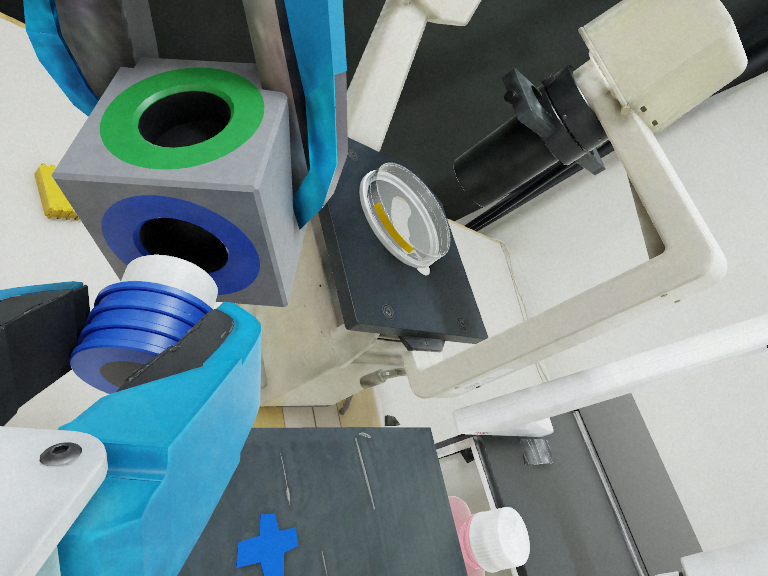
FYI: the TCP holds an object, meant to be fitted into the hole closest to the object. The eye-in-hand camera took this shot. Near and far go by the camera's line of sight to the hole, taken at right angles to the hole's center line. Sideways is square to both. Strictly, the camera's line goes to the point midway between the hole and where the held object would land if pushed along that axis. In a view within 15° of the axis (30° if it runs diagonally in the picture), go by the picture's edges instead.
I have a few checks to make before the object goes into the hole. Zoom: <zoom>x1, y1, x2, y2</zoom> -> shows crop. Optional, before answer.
<zoom>50, 170, 290, 410</zoom>
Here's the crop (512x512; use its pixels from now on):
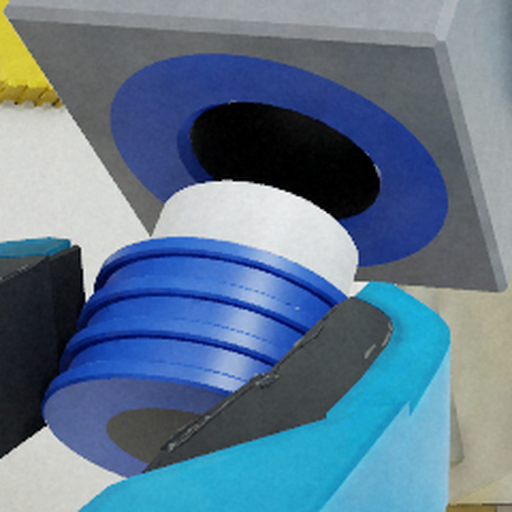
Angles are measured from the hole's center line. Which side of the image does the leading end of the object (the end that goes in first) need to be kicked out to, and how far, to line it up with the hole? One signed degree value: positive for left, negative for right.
-2°
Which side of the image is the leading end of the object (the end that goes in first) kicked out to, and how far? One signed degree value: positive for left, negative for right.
2°
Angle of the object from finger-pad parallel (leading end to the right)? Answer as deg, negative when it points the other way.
-1
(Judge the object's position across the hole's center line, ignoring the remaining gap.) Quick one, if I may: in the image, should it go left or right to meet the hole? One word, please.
left
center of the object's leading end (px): (263, 236)
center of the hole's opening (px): (282, 172)
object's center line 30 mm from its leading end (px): (209, 393)
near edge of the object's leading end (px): (283, 186)
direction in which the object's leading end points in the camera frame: [0.06, -0.81, 0.58]
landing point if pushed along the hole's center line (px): (287, 173)
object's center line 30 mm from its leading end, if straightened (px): (202, 392)
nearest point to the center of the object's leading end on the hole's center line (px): (258, 235)
